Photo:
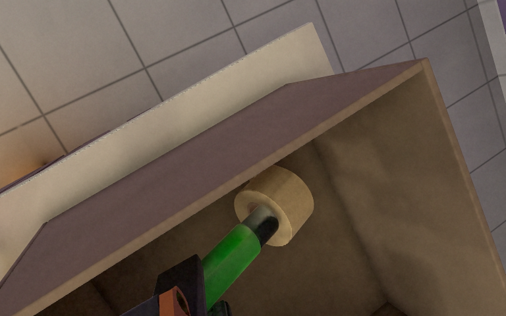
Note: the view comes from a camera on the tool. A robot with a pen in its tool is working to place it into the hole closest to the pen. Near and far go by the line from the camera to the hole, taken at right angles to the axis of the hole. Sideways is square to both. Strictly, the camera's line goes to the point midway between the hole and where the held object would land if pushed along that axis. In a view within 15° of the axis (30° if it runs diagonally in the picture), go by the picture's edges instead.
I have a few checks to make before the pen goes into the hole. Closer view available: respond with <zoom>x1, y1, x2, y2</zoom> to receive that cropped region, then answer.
<zoom>210, 150, 350, 290</zoom>
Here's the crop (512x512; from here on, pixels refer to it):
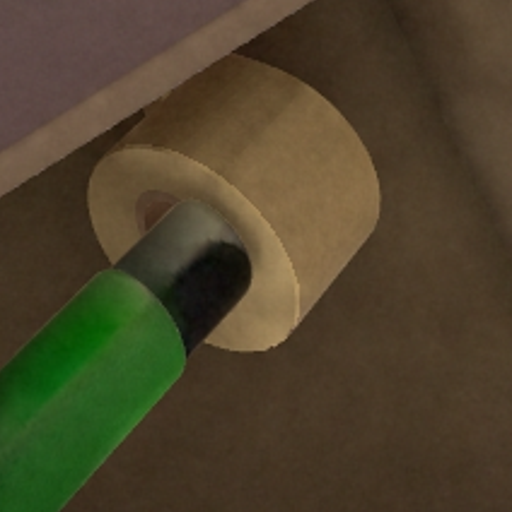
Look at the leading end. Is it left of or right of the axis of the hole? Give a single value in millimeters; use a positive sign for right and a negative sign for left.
2.5
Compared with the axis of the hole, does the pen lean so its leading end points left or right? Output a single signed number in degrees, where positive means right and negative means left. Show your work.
Leading end at (218, 241)
50 mm back along its center line: (11, 458)
If it were straight, that would be at (17, 461)
The difference has a component of 6.2 px left
At about 7.31 px/mm, that's 6.2 / 7.31 = 0.8 mm
Its tail end leans asin(0.8 / 50) = 1° that way, so its leading end points right
Final answer: 1
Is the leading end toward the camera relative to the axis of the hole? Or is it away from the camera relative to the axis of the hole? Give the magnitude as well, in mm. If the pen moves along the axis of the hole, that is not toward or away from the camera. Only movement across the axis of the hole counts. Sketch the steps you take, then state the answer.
Leading end at (218, 241), hole at (187, 252)
Gap along the axis ≈ 2.1 mm
Pushed straight in, it lands at (225, 233)
Its miss has a component of 40.3 px toward the camera
Scale that way ≈ 3.43 px/mm
Offset = 40.3 / 3.43 = 11.7 mm
Final answer: toward, 11.7 mm
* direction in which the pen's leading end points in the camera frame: [0.60, -0.50, 0.62]
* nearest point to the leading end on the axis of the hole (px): (180, 260)
